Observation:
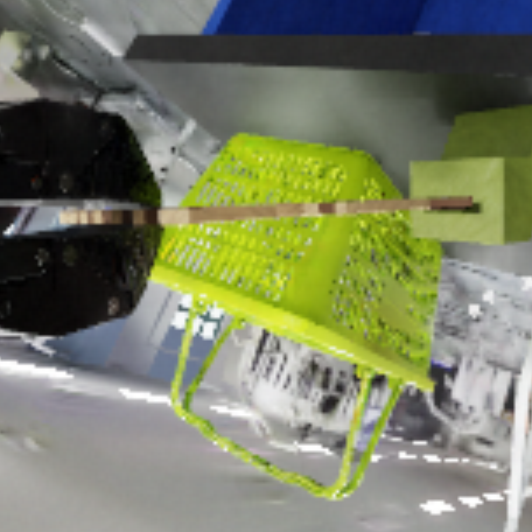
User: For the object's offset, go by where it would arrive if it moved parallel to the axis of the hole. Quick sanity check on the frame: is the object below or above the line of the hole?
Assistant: Above
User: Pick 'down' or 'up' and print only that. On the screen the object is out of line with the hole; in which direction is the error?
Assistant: up
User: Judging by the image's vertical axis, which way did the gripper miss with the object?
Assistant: Up
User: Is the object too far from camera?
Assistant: Yes
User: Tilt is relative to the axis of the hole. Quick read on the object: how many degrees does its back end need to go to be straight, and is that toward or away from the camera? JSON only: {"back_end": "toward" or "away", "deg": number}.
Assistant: {"back_end": "away", "deg": 2}
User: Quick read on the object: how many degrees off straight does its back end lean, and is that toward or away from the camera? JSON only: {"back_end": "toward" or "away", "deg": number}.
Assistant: {"back_end": "toward", "deg": 2}
